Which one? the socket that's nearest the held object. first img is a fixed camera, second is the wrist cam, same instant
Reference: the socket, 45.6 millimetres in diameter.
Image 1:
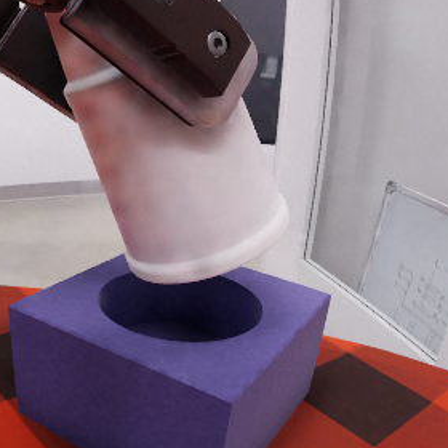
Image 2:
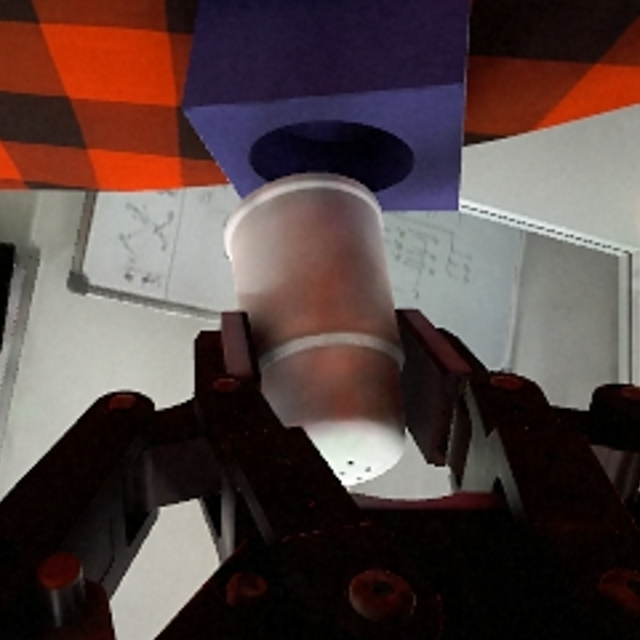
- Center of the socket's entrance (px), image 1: (180, 299)
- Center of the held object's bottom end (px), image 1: (208, 237)
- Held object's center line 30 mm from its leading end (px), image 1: (166, 129)
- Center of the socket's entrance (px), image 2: (328, 163)
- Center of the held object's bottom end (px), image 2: (301, 228)
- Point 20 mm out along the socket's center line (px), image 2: (321, 229)
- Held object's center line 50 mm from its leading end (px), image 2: (327, 382)
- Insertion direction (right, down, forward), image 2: [0.15, -0.96, 0.21]
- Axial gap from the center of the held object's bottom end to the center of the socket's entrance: 19.4 mm
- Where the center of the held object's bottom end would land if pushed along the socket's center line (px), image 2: (308, 166)
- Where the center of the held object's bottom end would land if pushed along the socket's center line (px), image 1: (201, 304)
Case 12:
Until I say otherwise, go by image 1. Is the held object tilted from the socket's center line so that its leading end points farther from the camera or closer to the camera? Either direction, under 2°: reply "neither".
Farther
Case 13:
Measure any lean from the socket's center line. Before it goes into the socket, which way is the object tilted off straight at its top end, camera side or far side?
Camera side
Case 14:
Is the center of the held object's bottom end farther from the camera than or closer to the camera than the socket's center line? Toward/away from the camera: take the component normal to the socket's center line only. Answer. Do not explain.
Closer
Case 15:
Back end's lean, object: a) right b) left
b
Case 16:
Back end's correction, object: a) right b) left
a
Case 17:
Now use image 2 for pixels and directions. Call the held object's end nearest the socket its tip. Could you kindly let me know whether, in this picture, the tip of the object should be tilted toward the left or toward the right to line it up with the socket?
The tip should be tilted toward the right.
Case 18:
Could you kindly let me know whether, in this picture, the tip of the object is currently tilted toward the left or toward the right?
The tip is tilted toward the left.
